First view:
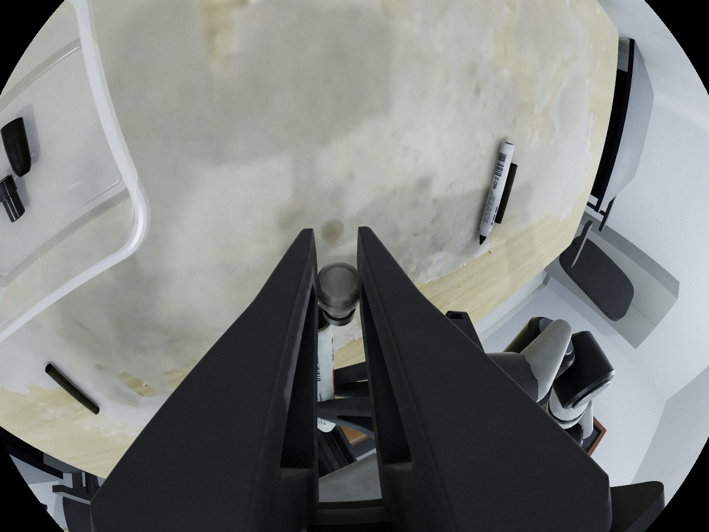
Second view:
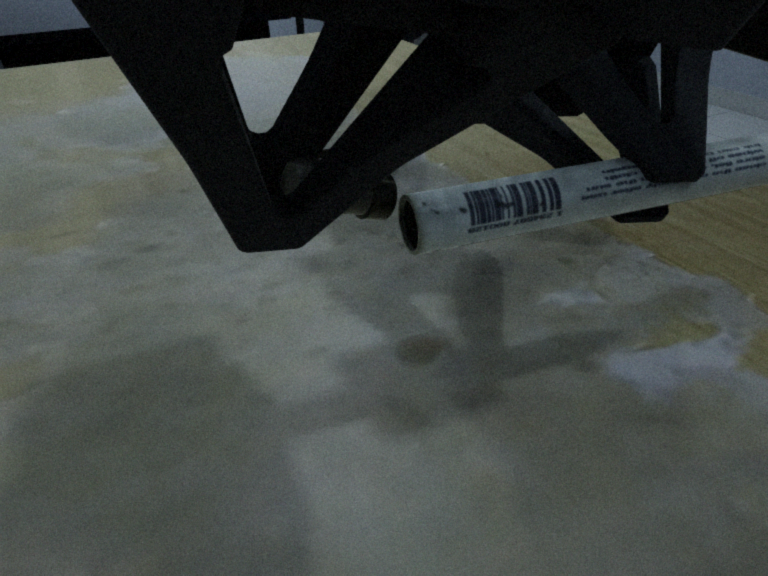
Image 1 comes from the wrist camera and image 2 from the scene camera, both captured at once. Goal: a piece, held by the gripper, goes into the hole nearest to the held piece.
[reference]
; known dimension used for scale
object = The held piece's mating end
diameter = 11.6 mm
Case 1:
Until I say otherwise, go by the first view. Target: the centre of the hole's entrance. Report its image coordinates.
[312, 317]

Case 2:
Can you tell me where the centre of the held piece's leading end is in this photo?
[339, 311]

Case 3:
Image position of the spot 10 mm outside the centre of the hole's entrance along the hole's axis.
[311, 298]

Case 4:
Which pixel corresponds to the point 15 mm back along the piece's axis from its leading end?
[338, 294]

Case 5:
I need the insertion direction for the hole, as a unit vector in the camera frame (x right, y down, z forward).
[-0.04, 0.79, 0.61]

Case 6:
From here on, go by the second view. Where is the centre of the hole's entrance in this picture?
[408, 225]

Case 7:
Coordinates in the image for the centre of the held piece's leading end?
[384, 196]

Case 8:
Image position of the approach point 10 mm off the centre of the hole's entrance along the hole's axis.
[367, 233]

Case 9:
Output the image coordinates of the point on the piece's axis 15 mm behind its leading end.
[329, 191]

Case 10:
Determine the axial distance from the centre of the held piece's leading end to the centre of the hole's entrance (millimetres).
2.8

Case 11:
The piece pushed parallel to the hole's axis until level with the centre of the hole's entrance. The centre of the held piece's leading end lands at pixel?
[395, 194]

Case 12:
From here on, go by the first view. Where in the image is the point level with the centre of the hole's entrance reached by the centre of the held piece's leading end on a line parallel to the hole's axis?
[339, 316]

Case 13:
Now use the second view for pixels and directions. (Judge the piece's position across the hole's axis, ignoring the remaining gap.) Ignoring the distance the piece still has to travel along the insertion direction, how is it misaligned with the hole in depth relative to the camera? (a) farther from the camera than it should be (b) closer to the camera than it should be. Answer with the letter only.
a

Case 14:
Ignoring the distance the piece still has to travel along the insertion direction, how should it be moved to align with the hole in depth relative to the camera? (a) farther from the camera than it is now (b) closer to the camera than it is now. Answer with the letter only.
b

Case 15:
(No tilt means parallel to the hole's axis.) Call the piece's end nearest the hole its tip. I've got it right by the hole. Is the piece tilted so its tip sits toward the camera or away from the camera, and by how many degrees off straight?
Tip away from the camera, 18°

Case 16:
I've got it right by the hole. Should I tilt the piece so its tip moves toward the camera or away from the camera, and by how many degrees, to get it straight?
Tip toward the camera, 18°

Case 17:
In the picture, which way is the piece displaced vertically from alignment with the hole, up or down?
Up

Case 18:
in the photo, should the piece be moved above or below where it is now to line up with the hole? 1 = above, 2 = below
2

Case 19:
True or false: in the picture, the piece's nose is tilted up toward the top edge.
False
